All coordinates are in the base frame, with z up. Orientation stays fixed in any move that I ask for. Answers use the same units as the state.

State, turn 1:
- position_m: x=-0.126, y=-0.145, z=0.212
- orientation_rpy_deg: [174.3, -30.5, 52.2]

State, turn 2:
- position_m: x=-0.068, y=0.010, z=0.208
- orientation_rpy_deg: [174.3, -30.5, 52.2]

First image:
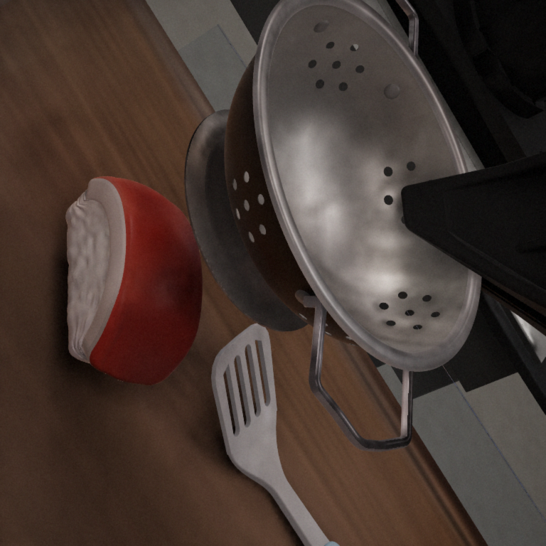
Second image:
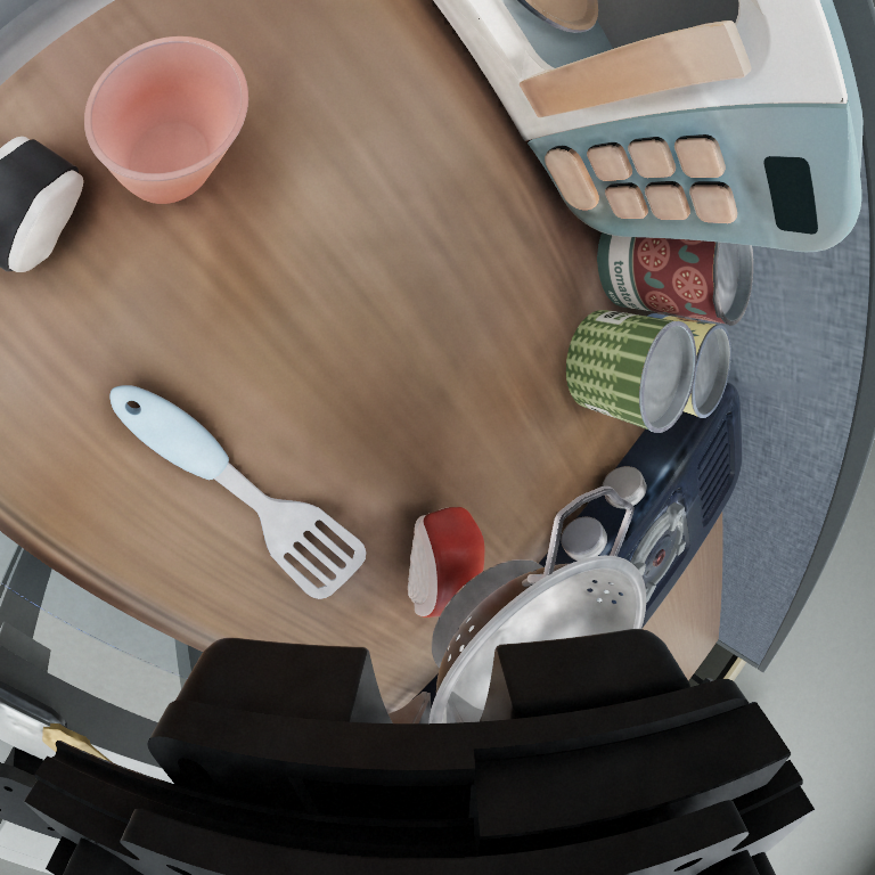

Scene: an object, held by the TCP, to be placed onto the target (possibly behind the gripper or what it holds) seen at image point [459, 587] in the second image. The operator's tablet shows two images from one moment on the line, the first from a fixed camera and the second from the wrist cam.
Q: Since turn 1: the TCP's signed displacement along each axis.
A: x=0.058, y=0.155, z=-0.004
